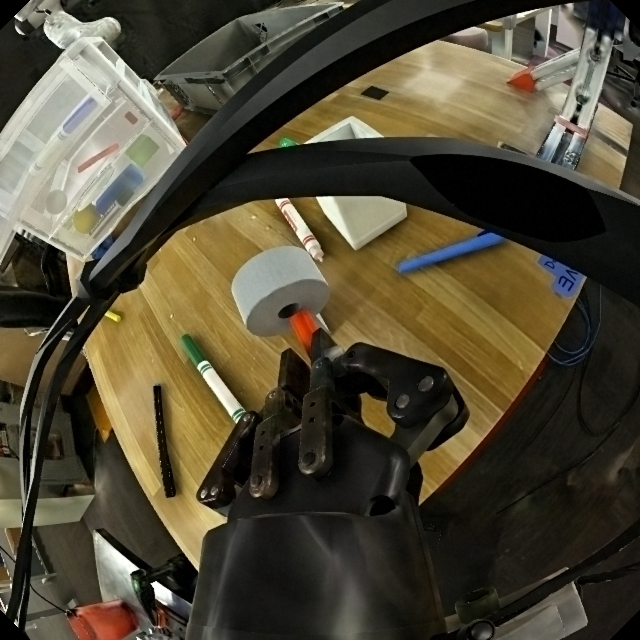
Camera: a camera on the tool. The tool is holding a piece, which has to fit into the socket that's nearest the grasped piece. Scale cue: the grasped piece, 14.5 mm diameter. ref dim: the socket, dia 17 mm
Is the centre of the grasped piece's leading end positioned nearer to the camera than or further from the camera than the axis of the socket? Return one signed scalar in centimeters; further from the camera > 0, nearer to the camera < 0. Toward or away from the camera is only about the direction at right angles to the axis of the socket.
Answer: 0.66

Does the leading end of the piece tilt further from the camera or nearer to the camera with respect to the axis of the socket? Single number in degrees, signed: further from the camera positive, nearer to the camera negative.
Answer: -4

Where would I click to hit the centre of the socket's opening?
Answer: [289, 311]

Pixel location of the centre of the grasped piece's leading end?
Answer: [299, 316]

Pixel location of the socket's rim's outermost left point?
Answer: [278, 316]

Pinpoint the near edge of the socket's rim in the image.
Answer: [286, 305]

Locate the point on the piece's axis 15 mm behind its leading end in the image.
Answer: [308, 334]

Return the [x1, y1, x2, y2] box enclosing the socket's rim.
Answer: [278, 303, 300, 318]

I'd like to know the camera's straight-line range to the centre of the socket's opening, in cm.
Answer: 20.4 cm

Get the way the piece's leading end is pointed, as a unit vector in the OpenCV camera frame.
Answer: [-0.45, -0.83, 0.34]

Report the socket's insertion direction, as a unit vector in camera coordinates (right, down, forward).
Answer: [-0.45, -0.80, 0.40]

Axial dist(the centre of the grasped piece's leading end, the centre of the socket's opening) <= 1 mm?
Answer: no

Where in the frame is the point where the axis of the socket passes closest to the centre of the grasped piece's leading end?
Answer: [291, 315]
